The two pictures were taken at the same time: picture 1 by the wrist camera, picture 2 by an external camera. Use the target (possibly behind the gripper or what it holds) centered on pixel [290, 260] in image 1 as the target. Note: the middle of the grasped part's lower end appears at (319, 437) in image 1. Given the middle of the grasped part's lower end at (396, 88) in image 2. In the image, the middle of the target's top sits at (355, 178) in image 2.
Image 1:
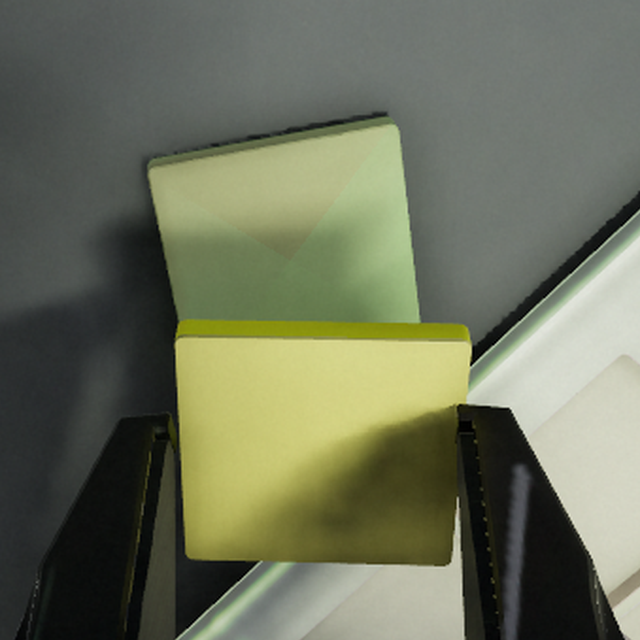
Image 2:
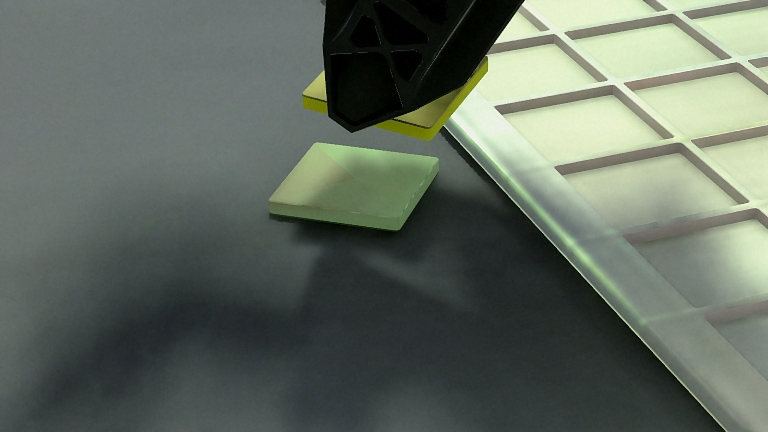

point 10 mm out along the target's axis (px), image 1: (301, 301)
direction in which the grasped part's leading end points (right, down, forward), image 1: [0.06, -0.50, 0.87]
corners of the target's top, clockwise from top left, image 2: (314, 141), (440, 156), (398, 218), (266, 200)
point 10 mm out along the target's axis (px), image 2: (353, 132)
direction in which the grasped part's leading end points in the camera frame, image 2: [0.02, 0.80, 0.60]
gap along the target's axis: 20.8 mm
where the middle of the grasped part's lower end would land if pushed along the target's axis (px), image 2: (398, 186)
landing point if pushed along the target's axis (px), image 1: (294, 336)
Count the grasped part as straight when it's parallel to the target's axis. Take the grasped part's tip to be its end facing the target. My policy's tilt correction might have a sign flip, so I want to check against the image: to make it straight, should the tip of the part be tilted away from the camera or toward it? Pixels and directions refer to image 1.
The tip should be tilted away from the camera.
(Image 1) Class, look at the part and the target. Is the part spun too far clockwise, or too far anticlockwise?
clockwise
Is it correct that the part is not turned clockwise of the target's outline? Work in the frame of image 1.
No
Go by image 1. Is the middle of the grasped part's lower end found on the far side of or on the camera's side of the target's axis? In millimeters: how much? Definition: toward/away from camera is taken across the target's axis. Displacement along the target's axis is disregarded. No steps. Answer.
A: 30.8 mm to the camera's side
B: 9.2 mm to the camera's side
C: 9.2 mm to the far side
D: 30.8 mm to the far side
C
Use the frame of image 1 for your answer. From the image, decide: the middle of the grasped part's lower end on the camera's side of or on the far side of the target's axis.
far side
